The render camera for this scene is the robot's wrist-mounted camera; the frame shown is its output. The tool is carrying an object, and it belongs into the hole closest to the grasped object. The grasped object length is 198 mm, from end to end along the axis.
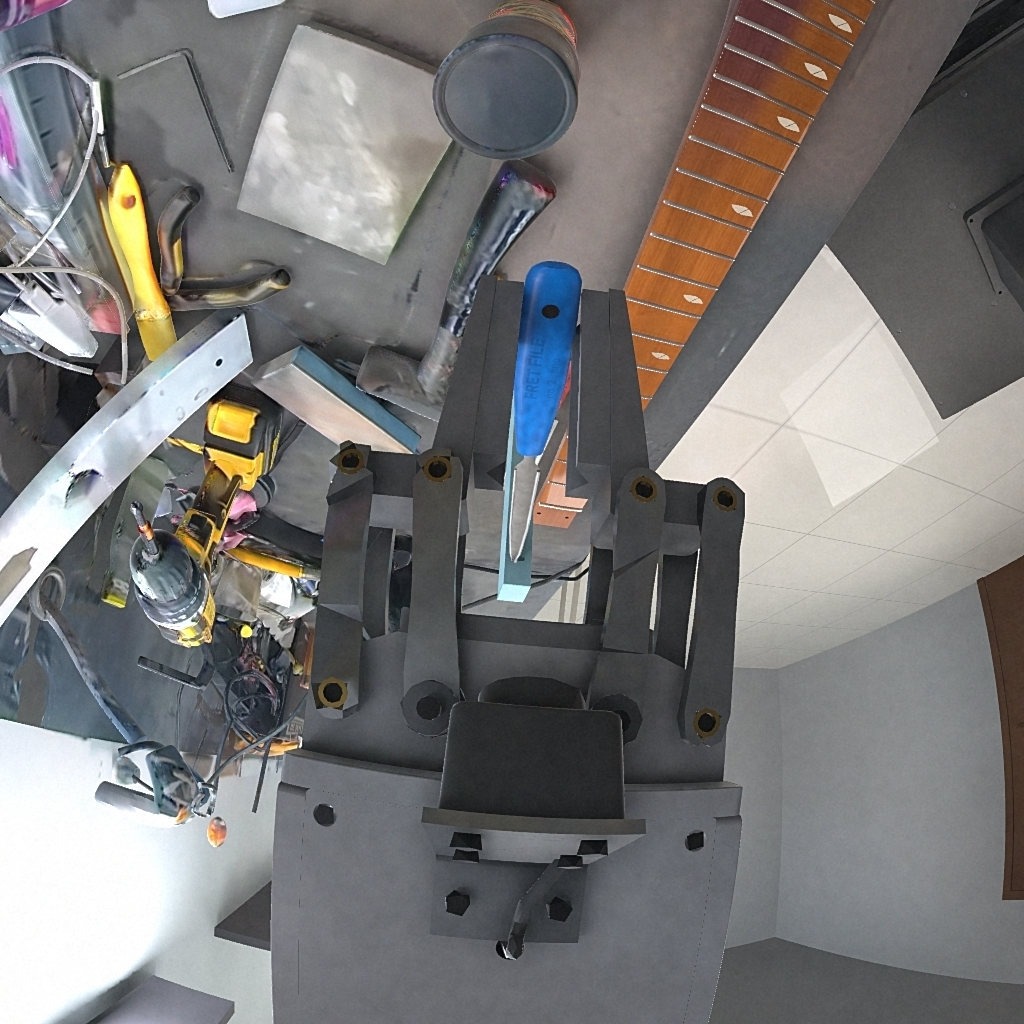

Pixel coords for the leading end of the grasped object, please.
[514, 561]
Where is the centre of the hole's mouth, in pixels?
[517, 558]
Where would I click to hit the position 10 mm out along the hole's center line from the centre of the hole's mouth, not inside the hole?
[520, 551]
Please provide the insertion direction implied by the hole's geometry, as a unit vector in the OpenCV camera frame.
[-0.14, 0.46, 0.87]
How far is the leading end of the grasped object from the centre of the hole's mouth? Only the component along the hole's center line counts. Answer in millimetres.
0.8 mm
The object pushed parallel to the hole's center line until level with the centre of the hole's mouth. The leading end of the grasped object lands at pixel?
[513, 561]
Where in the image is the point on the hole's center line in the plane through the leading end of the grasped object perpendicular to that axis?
[517, 558]
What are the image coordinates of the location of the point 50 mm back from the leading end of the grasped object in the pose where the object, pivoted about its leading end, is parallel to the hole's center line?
[528, 523]
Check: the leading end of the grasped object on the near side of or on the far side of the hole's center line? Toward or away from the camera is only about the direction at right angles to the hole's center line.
Near side
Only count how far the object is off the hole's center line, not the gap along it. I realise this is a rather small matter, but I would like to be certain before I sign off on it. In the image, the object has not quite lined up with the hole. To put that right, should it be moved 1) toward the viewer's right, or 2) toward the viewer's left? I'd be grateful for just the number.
1
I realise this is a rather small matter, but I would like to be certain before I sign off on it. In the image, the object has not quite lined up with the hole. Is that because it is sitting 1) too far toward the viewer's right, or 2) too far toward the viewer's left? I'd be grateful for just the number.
2
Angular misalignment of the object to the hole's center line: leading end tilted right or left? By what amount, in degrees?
Right, 5 deg
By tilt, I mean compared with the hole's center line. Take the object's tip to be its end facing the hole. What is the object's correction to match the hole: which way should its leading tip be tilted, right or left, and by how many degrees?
Left, 5 degrees
